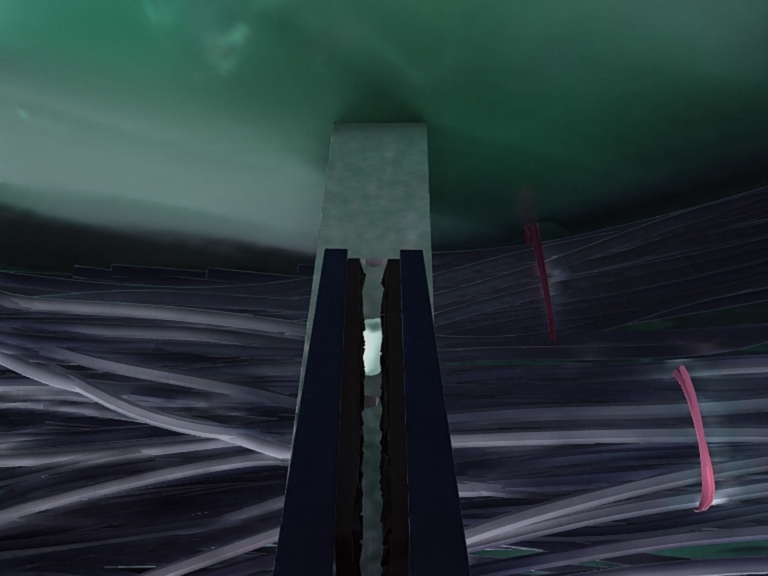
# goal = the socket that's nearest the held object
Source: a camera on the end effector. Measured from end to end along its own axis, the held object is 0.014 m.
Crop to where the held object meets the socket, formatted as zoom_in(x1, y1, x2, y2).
zoom_in(280, 280, 430, 430)
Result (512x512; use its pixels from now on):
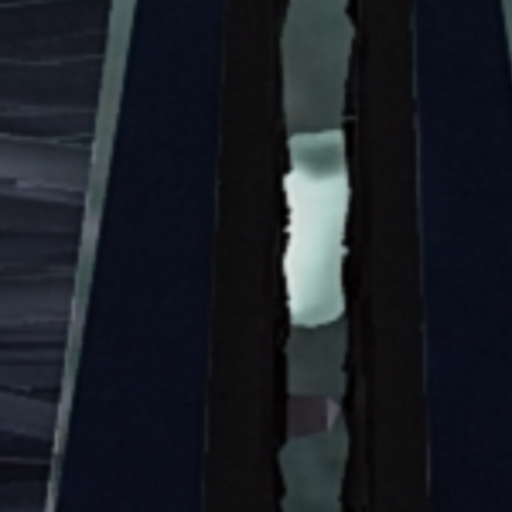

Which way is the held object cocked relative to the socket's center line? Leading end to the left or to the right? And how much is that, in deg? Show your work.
Leading end at (310, 325)
10 mm back along its center line: (315, 198)
If it were straight, that would be at (303, 197)
The difference has a component of 12.1 px to the right
At about 19.53 px/mm, that's 12.1 / 19.53 = 0.6 mm
Its rear end leans asin(0.6 / 10) = 3° that way, so its leading end points to the left
Answer: left, 3°
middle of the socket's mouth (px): (295, 416)
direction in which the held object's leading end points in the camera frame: [-0.04, 0.73, 0.68]
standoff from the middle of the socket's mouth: 7.8 mm
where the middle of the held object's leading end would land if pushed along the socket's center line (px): (315, 418)
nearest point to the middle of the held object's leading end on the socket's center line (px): (289, 324)
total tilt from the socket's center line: 4°
